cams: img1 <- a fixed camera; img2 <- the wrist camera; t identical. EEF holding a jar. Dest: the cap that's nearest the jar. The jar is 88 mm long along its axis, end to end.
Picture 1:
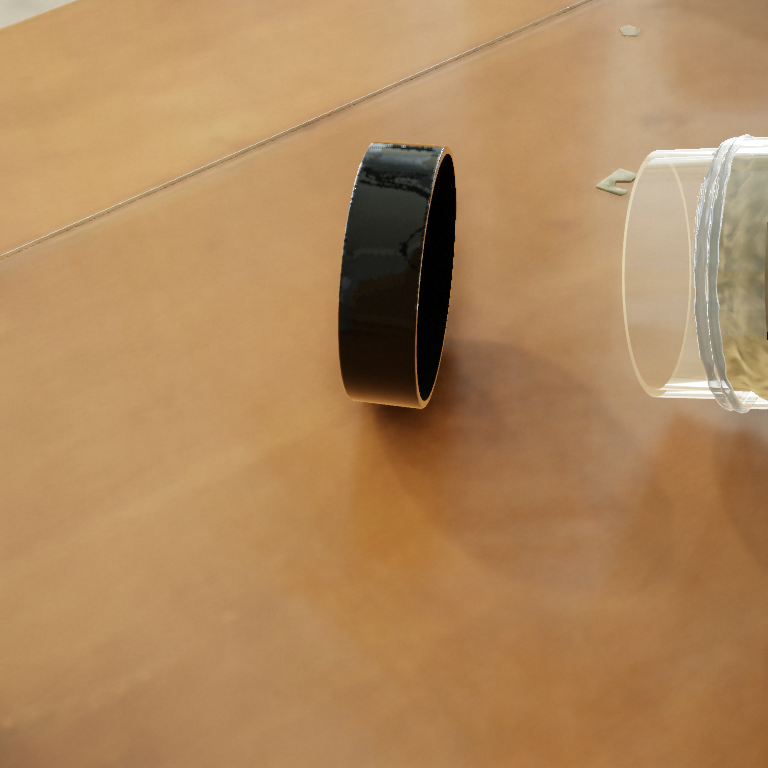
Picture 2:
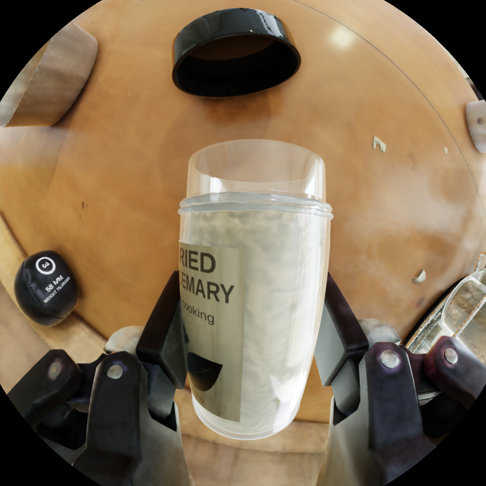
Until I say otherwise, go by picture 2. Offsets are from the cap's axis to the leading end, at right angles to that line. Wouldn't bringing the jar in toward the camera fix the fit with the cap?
No
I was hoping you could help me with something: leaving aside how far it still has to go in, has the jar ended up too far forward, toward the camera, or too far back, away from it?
forward
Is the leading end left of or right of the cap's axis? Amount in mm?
0.5 mm right
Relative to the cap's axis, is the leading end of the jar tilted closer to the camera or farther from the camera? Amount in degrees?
14.9 deg farther
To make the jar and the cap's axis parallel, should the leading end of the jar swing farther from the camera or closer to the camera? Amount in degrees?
14.9 deg closer
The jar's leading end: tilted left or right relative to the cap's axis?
right
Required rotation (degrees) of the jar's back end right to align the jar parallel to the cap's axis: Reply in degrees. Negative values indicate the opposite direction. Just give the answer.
9.6
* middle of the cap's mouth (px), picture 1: [437, 278]
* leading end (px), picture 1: [659, 274]
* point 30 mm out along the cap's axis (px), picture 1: [616, 295]
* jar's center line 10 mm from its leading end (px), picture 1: [720, 274]
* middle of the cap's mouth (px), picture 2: [237, 72]
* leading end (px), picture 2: [256, 168]
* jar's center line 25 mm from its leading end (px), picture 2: [254, 251]
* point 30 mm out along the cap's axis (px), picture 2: [252, 149]
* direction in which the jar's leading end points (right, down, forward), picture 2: [0.03, -1.00, -0.08]
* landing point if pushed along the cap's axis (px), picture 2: [237, 65]
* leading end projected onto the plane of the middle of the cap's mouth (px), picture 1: [437, 253]
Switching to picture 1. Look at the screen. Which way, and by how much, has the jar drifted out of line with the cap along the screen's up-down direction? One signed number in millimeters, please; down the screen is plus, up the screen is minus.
-4.0 mm
